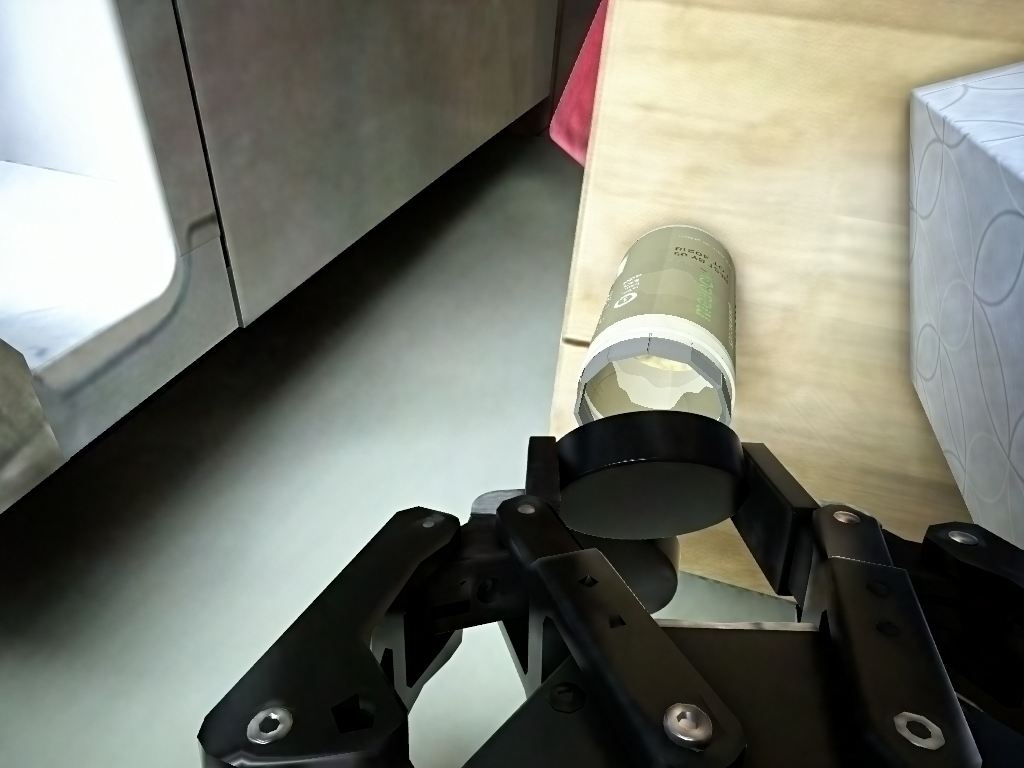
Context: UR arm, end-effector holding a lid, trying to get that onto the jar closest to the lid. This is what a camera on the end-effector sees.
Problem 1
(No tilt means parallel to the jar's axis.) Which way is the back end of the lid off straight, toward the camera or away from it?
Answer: Away from the camera, by 21°.

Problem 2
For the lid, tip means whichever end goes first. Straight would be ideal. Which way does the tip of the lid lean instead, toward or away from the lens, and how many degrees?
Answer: Toward the lens, 21°

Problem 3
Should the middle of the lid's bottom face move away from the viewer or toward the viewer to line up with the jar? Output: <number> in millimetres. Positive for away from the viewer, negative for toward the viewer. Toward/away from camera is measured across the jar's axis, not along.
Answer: -1

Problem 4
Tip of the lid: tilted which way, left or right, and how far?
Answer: 15° to the left

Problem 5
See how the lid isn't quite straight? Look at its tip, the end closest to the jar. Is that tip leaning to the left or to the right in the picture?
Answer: Left

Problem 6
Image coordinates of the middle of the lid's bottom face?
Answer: (641, 459)

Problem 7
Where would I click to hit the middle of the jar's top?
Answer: (649, 417)

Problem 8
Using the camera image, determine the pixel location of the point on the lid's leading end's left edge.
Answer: (546, 462)

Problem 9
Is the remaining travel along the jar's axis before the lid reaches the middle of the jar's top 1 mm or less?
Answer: no

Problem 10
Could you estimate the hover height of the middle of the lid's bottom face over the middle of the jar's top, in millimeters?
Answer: 19 mm

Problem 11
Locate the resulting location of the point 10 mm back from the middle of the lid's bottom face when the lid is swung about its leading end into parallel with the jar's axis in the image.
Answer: (637, 484)

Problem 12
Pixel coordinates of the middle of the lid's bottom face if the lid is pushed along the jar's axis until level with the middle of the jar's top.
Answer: (649, 418)
